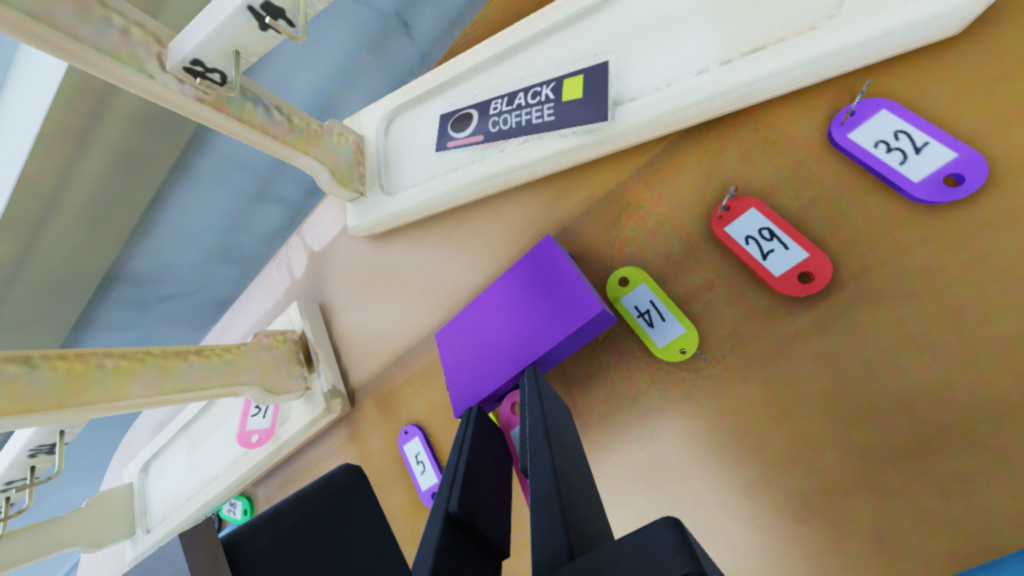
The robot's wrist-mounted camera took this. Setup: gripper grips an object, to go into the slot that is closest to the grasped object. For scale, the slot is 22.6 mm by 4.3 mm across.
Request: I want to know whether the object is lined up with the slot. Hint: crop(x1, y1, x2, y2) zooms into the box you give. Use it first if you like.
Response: crop(450, 350, 560, 460)
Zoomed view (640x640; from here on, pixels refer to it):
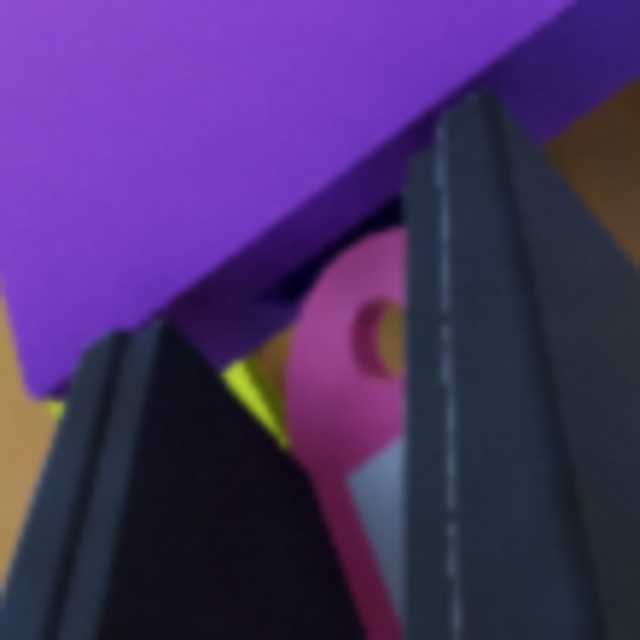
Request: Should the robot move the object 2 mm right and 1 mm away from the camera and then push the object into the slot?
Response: Not yet. Twist the object 5° clockwise, as seen from its tail end. Then make that move, and slide it straight in.
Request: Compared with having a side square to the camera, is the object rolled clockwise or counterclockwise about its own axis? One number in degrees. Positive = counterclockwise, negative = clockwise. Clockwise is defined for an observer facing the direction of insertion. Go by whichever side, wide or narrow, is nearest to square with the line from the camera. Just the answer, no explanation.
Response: 35
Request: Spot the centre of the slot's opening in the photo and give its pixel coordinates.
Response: [382, 222]
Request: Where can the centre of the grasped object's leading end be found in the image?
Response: [358, 251]
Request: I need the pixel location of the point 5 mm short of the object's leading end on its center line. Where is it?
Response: [386, 318]
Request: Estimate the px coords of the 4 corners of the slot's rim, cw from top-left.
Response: [249, 302], [485, 130], [518, 139], [287, 306]
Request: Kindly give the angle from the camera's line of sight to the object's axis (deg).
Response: 70°
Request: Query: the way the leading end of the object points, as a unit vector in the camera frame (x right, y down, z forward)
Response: [-0.38, -0.71, 0.60]
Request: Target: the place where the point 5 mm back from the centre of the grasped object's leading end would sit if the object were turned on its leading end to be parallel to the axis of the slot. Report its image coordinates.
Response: [384, 318]
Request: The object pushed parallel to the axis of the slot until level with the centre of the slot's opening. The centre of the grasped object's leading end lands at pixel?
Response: [350, 229]
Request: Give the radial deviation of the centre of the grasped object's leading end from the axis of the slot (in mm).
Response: 2 mm
